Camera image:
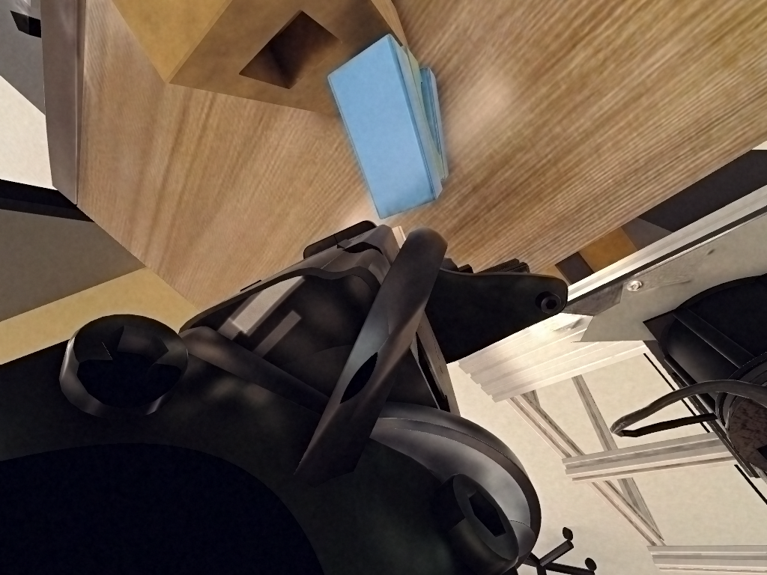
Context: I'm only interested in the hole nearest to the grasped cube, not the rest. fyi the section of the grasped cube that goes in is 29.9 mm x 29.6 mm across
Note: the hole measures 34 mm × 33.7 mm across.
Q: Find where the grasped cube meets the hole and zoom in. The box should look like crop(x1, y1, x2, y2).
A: crop(100, 0, 520, 420)
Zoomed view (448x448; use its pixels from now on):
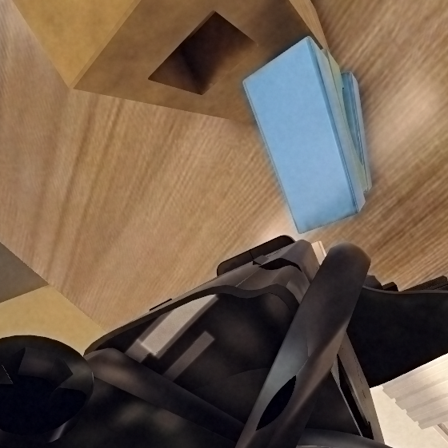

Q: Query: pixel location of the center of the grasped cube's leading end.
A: [291, 253]

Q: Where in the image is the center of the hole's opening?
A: [206, 61]

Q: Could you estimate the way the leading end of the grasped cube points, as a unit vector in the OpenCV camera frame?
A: [-0.42, -0.89, -0.17]

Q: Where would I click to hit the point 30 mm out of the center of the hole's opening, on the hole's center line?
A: [244, 141]

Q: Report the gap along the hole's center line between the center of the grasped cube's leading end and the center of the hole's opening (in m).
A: 0.0806 m

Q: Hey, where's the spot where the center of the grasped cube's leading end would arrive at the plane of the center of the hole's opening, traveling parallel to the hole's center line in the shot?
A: [198, 61]

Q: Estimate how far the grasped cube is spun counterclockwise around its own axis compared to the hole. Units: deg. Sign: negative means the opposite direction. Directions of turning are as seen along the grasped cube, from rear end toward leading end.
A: -17

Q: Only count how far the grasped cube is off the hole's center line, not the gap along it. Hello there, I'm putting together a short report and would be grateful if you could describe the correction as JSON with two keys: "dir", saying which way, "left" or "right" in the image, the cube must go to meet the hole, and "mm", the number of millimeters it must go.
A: {"dir": "right", "mm": 2.8}

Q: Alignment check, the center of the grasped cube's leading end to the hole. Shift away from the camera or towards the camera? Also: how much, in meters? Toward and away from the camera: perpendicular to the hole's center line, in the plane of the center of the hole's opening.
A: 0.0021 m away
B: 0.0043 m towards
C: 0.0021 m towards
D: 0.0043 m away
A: A

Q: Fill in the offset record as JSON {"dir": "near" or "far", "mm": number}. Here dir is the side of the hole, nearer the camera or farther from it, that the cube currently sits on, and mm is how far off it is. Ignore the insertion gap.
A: {"dir": "near", "mm": 2.1}

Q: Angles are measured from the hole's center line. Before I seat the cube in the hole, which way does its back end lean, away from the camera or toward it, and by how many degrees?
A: Toward the camera, by 9 degrees.

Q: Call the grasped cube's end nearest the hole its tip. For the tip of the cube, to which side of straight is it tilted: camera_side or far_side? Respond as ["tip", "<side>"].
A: ["tip", "far_side"]

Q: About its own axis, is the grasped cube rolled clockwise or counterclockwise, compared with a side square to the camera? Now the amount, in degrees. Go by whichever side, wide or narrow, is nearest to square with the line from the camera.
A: counterclockwise, 8°
